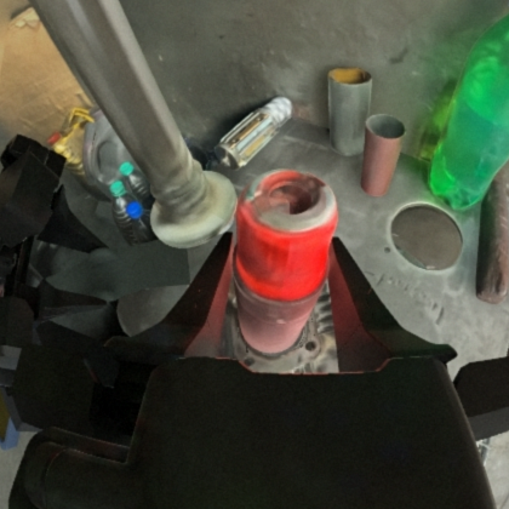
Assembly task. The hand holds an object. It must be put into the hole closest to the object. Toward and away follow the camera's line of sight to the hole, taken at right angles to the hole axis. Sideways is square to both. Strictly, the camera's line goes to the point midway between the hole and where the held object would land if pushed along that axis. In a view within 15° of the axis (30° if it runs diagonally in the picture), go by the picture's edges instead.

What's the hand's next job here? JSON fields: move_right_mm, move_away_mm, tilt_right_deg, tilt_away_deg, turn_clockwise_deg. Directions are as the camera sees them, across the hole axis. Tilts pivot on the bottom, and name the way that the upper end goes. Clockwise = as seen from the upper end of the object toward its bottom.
{"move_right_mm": 0.5, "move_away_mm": 0.3, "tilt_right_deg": -12, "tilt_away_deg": 2, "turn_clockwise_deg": 0}
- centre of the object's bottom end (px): (270,323)
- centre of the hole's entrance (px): (273,326)
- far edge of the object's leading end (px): (256,299)
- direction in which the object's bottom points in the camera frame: [-0.04, 0.50, 0.87]
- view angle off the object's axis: 18.7 degrees
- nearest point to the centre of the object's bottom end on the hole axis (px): (271,323)
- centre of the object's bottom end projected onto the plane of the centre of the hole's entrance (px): (272,327)
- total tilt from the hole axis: 12.0 degrees
